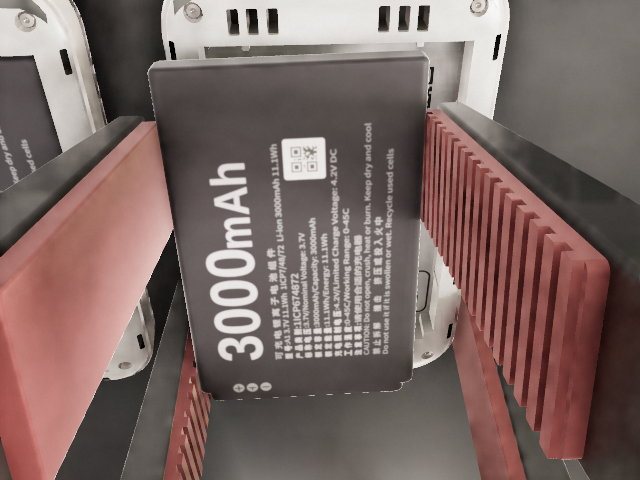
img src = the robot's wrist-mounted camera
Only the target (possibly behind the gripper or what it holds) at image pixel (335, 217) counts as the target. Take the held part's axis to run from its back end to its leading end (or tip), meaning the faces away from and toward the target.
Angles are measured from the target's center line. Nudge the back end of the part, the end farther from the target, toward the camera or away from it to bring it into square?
Away from it

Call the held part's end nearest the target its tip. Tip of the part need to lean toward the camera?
Yes

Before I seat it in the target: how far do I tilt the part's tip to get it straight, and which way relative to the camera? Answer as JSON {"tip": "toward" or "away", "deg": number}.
{"tip": "toward", "deg": 9}

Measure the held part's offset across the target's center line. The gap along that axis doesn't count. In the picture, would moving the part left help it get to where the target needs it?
No

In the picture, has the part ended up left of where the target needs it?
Yes
